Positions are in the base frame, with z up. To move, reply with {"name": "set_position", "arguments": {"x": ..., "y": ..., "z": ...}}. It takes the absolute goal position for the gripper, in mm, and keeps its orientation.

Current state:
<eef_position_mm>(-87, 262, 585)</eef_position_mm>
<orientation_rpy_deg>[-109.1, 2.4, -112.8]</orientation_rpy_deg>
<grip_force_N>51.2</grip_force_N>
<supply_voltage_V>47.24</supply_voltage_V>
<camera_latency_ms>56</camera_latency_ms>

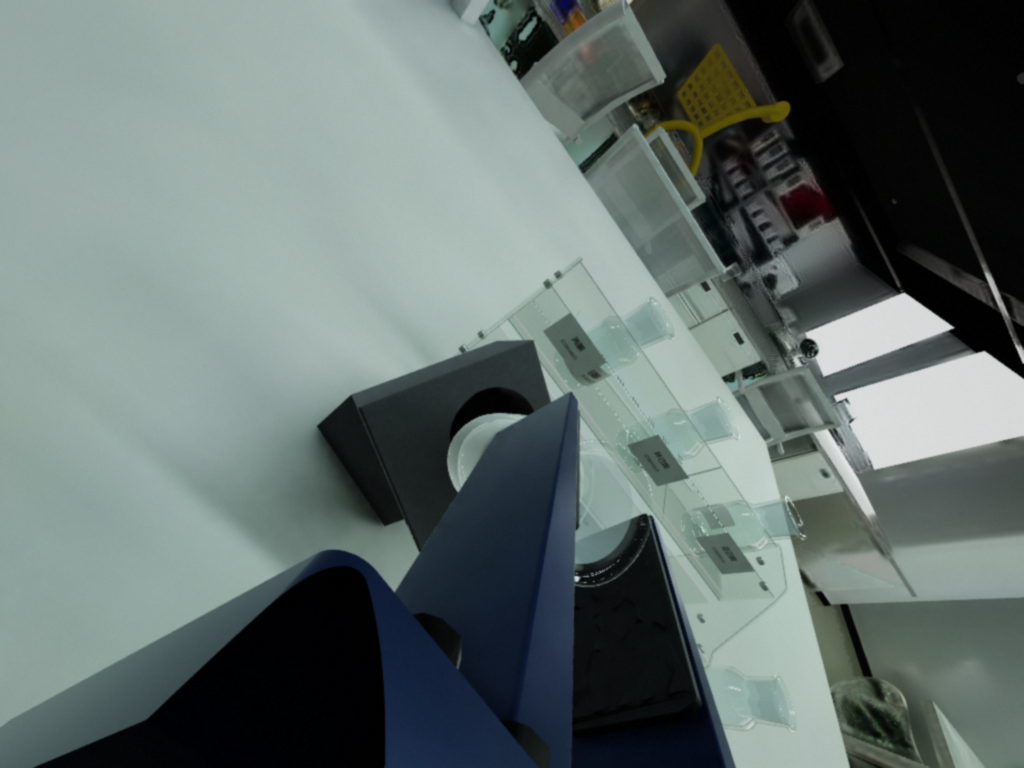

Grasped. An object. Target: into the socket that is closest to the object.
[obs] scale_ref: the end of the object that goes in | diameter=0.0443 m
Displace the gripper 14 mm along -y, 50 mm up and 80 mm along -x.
{"name": "set_position", "arguments": {"x": -167, "y": 248, "z": 635}}
